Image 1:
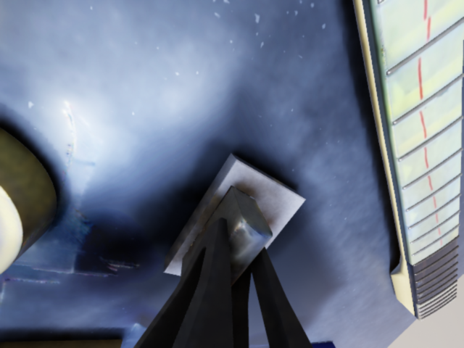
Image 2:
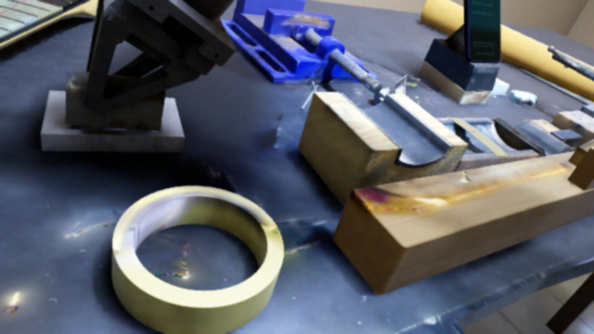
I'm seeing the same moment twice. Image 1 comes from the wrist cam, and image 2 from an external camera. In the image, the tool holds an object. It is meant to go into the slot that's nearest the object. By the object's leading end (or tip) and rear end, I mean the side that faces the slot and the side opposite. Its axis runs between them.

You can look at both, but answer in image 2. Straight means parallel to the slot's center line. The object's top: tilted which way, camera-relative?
Toward the camera.

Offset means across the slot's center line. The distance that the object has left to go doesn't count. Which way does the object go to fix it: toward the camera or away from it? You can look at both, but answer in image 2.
Away from the camera, 1.7 mm.

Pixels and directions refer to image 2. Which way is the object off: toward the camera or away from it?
Toward the camera, 1.7 mm.

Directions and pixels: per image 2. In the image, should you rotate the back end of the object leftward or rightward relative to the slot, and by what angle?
Leftward, 3°

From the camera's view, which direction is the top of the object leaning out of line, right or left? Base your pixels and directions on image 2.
Right

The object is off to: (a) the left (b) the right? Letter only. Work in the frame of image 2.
a

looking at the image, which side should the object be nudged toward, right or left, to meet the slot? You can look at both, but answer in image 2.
right
